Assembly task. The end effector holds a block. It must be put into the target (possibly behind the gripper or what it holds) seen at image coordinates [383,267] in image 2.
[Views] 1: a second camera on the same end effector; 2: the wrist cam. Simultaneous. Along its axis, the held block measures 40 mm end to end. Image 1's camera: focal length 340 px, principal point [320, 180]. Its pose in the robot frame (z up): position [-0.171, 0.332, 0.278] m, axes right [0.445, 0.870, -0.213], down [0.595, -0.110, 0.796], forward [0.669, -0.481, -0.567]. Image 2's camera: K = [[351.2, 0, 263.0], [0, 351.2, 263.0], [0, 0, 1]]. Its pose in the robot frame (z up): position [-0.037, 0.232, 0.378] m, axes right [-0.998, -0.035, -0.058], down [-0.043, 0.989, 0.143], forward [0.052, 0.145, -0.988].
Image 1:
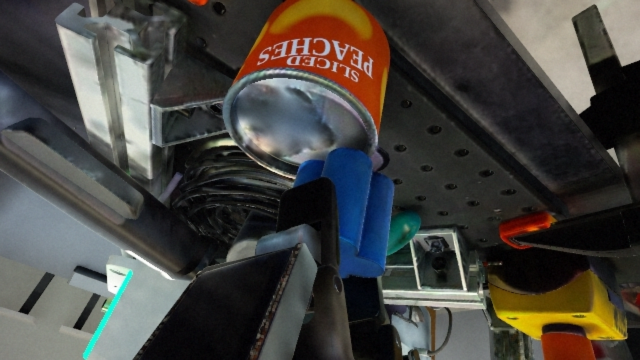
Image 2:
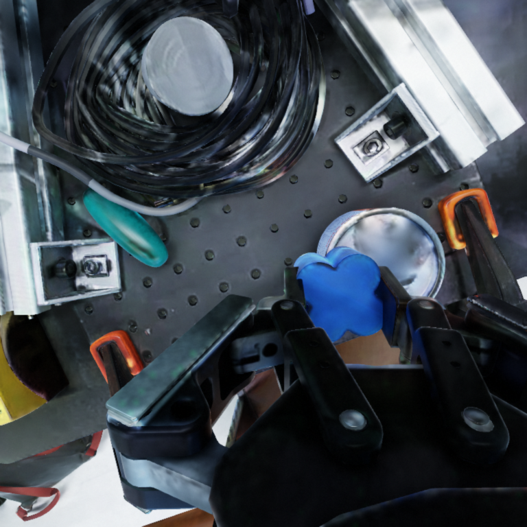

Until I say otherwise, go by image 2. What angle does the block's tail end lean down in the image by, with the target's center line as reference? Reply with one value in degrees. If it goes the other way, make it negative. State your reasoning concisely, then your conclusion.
Leading end at [329, 282]
30 mm back along its center line: [338, 294]
If it were straight, that would be at [337, 295]
The difference has a component of 0.3 px up in the image
At about 2.11 px/mm, that's 0.3 / 2.11 = 0.1 mm
Its tail end leans asin(0.1 / 30) = 0° that way
Final answer: 0
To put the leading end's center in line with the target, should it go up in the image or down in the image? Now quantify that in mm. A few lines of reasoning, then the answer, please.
Leading end at [329, 282], target at [383, 267]
Gap along the axis ≈ 1.8 mm
Pushed straight in, it lands at [329, 281]
Its miss has a component of 14.9 px down in the image
Scale that way ≈ 1.8 px/mm
Offset = 14.9 / 1.8 = 8.3 mm
Final answer: up, 8.3 mm
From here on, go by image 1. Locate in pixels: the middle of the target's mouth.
[298, 135]
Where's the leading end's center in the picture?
[345, 178]
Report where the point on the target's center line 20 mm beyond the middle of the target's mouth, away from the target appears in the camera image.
[285, 174]
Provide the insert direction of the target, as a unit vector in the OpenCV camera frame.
[0.21, -0.80, 0.57]
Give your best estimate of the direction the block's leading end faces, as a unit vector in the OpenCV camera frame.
[0.22, -0.79, 0.57]
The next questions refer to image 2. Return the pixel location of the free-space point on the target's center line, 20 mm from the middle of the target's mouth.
[395, 273]
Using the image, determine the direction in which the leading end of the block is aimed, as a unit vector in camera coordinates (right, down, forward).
[0.05, -0.14, 0.99]
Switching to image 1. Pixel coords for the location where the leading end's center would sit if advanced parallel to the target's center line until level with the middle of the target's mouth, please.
[346, 175]
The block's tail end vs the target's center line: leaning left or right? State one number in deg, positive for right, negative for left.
0
